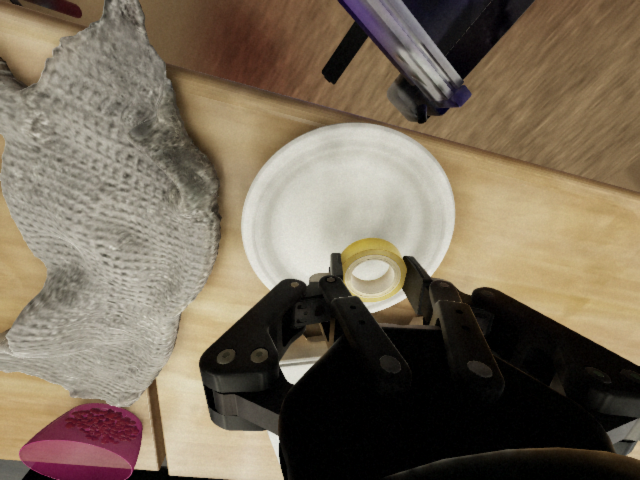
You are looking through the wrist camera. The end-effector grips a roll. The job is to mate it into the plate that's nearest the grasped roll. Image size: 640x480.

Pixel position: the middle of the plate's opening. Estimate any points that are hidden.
(348, 241)
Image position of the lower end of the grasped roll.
(369, 264)
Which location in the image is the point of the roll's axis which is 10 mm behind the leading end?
(371, 273)
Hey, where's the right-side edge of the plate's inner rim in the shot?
(445, 211)
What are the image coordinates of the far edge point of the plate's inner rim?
(371, 308)
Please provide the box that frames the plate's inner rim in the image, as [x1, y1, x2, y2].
[252, 138, 445, 312]
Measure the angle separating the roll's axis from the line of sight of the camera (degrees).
37°
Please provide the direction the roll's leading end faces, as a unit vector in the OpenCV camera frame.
[0.03, -0.50, 0.86]
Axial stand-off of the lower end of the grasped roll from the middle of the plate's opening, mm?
10 mm
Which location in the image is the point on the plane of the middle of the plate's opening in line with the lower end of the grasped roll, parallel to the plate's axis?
(366, 257)
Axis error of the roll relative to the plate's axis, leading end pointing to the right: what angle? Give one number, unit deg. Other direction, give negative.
4
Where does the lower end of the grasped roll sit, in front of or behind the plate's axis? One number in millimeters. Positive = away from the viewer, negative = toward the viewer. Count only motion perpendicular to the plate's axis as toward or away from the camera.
17
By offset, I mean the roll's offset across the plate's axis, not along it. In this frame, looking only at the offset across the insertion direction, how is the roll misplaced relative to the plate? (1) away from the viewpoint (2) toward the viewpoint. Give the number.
1
